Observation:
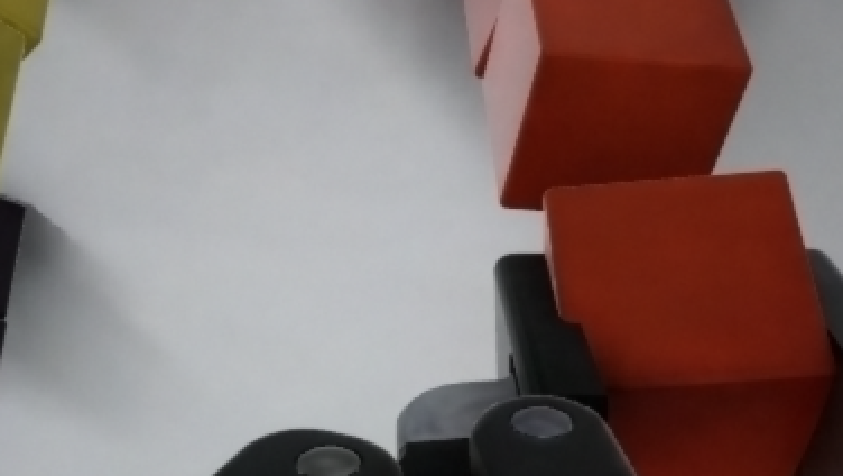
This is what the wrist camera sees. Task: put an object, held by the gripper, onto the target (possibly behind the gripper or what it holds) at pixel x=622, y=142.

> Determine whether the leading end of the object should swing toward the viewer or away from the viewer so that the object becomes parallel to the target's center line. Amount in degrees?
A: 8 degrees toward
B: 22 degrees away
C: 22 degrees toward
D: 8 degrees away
D
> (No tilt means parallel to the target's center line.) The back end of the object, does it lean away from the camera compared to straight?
Yes
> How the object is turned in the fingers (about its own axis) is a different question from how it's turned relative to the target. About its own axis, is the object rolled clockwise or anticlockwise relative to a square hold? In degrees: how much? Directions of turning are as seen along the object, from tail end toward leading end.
Anticlockwise, 5 degrees
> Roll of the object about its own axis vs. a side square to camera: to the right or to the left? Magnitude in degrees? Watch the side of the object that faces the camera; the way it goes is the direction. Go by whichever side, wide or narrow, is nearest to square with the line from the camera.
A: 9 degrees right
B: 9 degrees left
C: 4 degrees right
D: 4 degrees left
A
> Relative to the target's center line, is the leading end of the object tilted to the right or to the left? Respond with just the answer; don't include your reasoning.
Right
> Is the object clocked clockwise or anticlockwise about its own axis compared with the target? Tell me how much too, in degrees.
Anticlockwise, 14 degrees
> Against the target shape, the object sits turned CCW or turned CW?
CCW
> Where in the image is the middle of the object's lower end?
(656, 247)
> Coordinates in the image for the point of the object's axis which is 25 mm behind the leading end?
(692, 442)
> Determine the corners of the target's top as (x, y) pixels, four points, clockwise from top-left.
(542, 48), (758, 68), (694, 226), (497, 211)
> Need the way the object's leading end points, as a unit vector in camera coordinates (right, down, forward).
[-0.03, -0.80, 0.61]
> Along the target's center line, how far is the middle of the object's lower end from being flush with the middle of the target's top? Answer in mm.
18.2 mm
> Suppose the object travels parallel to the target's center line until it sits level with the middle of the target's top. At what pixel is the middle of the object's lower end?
(630, 141)
